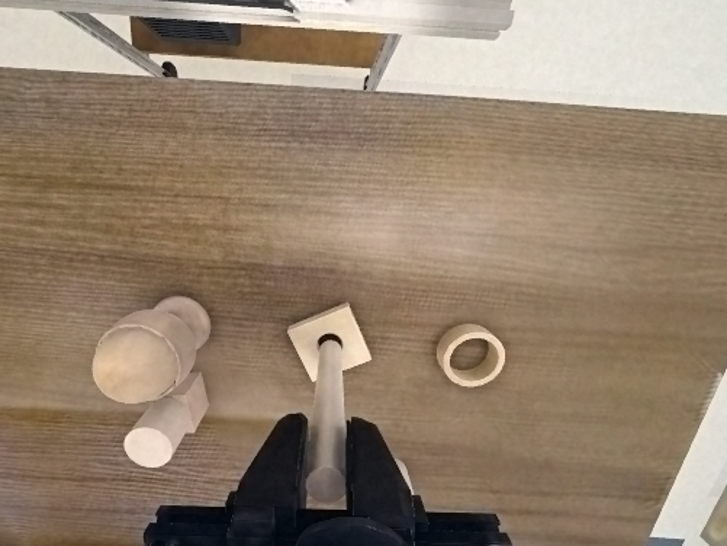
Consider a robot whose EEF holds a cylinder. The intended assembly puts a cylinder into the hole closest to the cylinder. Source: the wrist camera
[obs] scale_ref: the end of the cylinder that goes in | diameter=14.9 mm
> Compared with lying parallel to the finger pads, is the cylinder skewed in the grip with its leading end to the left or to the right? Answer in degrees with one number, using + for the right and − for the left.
-0.3

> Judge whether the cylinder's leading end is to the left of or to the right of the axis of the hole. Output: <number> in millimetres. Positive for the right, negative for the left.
0

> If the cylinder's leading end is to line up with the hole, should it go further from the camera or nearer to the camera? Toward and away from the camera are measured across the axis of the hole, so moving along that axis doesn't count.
Nearer

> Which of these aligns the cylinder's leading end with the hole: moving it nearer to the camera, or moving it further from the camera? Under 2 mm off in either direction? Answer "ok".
Nearer

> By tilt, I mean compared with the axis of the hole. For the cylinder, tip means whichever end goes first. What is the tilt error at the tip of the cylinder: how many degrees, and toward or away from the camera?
4.6° away from the camera

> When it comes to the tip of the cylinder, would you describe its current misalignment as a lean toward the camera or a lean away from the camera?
Away

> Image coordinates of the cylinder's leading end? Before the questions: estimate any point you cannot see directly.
[330, 350]

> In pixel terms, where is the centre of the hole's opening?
[329, 345]

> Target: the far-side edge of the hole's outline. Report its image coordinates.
[330, 356]

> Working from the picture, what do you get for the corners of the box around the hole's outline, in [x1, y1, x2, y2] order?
[317, 333, 342, 356]

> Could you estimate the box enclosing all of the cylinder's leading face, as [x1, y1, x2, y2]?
[319, 340, 341, 360]

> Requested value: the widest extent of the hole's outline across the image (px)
25 px

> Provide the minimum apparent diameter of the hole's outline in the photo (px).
23 px

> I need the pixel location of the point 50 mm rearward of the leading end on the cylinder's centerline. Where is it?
[330, 386]

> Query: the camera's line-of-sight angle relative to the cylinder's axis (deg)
22.3°

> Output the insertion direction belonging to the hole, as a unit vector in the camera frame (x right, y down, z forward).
[0.02, -0.28, 0.96]

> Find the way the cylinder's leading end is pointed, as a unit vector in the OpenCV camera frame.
[0.03, -0.21, 0.98]

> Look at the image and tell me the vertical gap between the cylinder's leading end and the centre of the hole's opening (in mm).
1 mm

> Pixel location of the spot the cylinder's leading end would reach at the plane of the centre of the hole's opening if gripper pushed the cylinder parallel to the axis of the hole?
[330, 349]

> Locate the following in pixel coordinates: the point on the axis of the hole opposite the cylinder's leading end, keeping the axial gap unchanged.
[329, 345]

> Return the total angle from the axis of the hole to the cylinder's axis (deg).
4.6°
